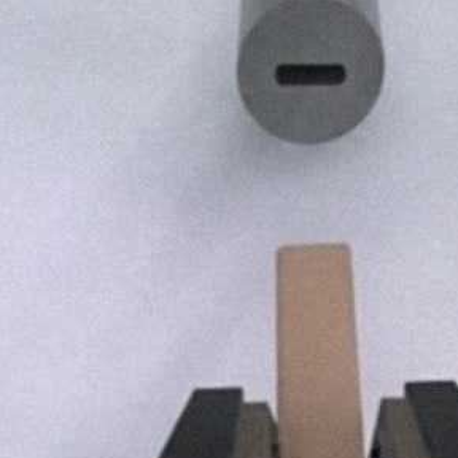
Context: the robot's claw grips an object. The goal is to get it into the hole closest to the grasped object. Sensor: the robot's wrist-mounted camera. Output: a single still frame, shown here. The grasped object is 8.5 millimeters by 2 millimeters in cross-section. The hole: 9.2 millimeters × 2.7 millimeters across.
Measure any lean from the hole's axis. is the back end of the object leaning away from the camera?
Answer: yes
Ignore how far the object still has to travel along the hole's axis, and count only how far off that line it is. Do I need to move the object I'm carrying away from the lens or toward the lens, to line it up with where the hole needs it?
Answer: I need to move it toward the lens.
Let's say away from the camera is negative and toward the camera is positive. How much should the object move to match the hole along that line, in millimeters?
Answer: +4.9 mm
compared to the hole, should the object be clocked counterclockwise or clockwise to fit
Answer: clockwise
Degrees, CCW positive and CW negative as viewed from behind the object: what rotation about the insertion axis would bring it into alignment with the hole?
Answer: -2°
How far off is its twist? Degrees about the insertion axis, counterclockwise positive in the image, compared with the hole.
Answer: +2
